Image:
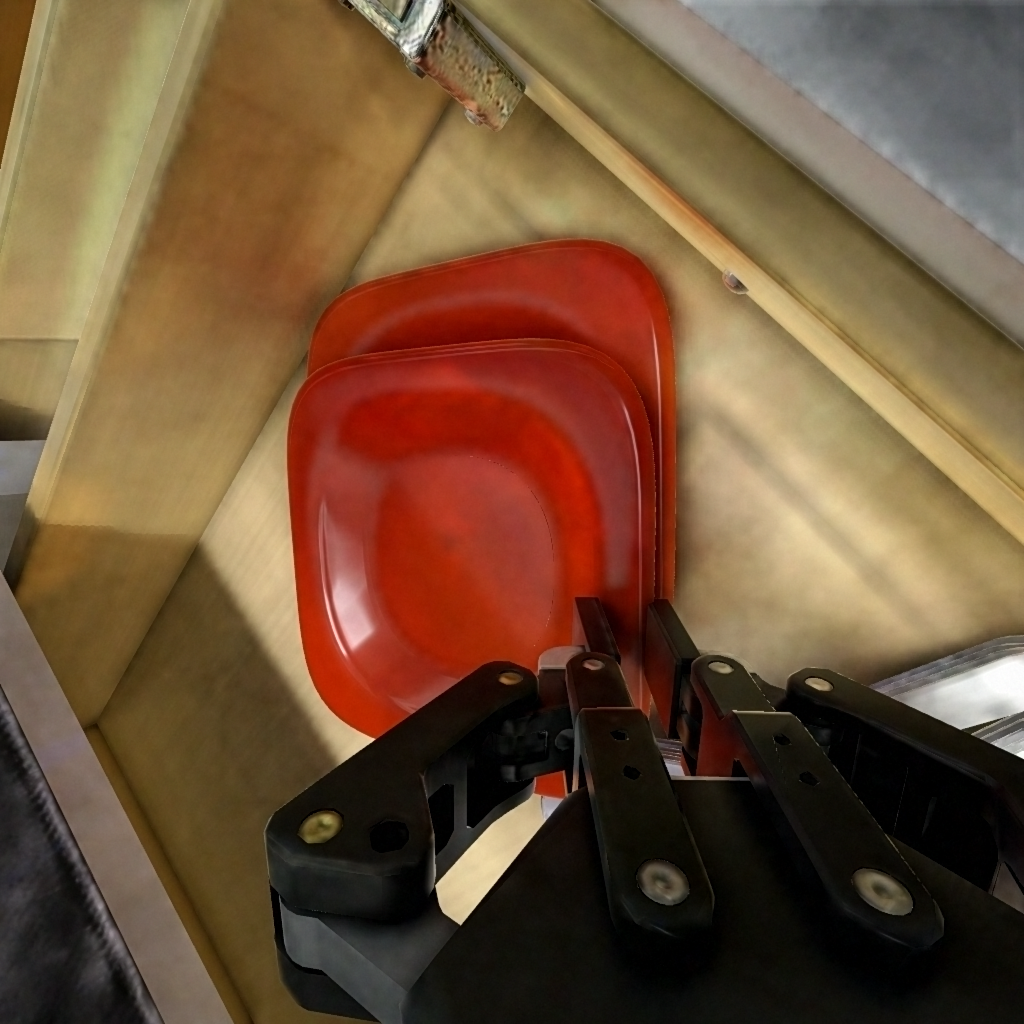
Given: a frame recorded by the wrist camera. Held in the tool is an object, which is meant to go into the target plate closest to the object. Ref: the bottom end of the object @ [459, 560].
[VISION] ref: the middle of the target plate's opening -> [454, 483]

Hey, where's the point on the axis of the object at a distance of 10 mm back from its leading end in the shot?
[443, 566]
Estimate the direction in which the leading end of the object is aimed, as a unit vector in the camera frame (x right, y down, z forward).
[0.49, -0.14, 0.86]
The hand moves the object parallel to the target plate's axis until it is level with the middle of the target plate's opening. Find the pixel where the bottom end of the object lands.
[463, 559]
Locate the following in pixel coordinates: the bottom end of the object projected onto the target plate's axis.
[450, 483]
